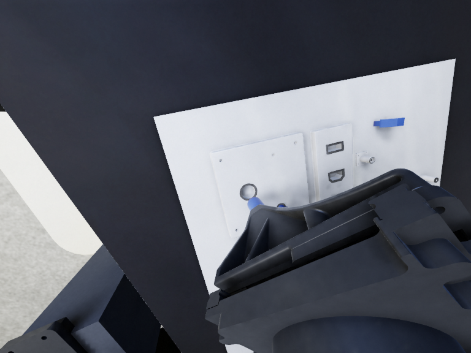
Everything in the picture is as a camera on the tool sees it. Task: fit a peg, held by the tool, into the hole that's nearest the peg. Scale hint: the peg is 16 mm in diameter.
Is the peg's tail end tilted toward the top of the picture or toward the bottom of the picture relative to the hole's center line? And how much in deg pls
Hard to tell from this view: somewhere between 31 deg up and 12 deg down. A closer look or another angle would help.
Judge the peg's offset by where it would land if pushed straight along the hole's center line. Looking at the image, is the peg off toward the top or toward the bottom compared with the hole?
It's off toward the bottom of the image.
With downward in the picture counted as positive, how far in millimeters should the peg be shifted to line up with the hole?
-6.0 mm
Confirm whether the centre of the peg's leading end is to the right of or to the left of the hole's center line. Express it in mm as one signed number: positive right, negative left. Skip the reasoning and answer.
1.1
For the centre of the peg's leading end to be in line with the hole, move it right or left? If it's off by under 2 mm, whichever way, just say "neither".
neither
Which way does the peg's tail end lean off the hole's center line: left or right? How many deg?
Hard to tell from this view: probably between 19 deg left and 24 deg right. I'd look again from closer, or from another side.
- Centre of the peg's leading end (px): (254, 203)
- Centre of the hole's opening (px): (248, 192)
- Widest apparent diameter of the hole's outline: 14 px
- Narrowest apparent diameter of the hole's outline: 13 px
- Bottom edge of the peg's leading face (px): (254, 210)
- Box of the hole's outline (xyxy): [241, 185, 255, 199]
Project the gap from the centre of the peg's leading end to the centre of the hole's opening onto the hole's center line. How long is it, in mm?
Hard to tell from this far: roughly 11 to 34 mm. A closer look would settle it.
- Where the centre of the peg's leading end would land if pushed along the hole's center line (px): (249, 196)
